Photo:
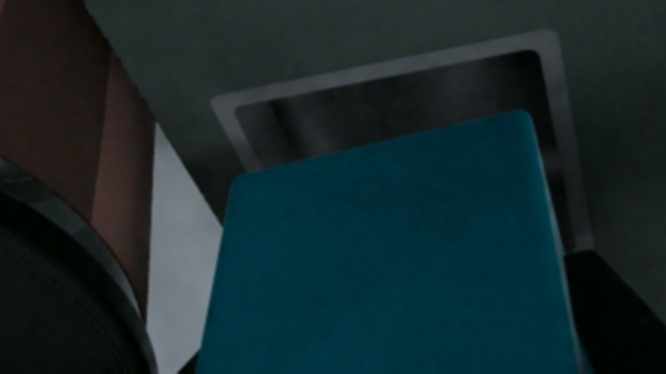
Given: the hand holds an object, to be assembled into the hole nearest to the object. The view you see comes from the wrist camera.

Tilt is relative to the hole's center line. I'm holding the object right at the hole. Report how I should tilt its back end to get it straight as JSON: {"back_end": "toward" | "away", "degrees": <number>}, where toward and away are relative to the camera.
{"back_end": "away", "degrees": 6}

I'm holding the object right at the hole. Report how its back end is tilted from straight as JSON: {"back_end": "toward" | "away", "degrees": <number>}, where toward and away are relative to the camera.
{"back_end": "toward", "degrees": 6}

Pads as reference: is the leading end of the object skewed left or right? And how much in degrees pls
Right, 1 degree

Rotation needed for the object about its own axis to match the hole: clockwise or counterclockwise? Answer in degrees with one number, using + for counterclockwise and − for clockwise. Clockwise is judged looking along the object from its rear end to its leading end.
-2

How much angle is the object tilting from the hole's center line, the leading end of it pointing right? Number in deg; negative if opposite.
-1

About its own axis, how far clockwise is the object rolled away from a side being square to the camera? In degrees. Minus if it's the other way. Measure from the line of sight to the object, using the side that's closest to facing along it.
-15

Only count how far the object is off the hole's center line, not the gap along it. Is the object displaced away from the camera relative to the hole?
Yes

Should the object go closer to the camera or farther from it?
Closer

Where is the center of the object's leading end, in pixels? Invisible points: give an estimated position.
(412, 247)

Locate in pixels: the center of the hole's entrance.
(413, 183)

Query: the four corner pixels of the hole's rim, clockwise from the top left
(224, 98), (538, 49), (578, 257), (321, 281)

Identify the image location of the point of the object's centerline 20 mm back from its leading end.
(412, 368)

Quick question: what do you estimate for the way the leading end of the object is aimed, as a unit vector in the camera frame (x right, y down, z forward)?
[0.08, -0.63, 0.77]

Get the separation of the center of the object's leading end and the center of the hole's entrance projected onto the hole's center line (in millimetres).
9.1 mm

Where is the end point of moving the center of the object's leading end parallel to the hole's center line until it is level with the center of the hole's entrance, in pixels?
(414, 197)

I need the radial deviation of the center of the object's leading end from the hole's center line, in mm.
3.2 mm
